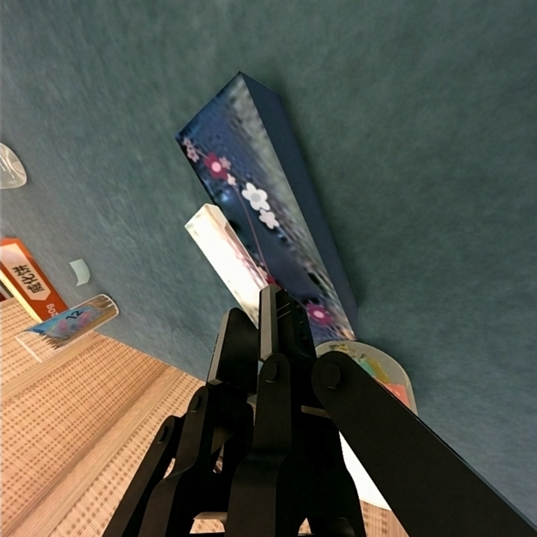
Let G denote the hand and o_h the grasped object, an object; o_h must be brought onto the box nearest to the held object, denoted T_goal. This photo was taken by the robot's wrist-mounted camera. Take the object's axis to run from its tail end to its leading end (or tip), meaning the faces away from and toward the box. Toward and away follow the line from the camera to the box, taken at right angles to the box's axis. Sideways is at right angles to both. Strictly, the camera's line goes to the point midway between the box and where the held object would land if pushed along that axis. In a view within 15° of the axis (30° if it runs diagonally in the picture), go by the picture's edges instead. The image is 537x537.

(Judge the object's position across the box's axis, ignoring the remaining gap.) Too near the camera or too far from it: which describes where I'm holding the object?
Too far from it.

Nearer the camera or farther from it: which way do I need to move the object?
Nearer the camera.

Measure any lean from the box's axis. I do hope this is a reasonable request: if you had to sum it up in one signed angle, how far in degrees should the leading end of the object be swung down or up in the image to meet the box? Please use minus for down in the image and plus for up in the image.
+7.1°

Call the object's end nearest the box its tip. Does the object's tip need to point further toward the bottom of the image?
No

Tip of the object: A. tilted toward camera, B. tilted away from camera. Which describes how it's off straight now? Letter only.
B

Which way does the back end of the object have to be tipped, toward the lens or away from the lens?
Away from the lens

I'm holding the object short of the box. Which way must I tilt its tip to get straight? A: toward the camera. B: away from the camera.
A

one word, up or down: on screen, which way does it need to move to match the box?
up

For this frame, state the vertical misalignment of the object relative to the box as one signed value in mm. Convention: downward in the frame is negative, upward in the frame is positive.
-3 mm
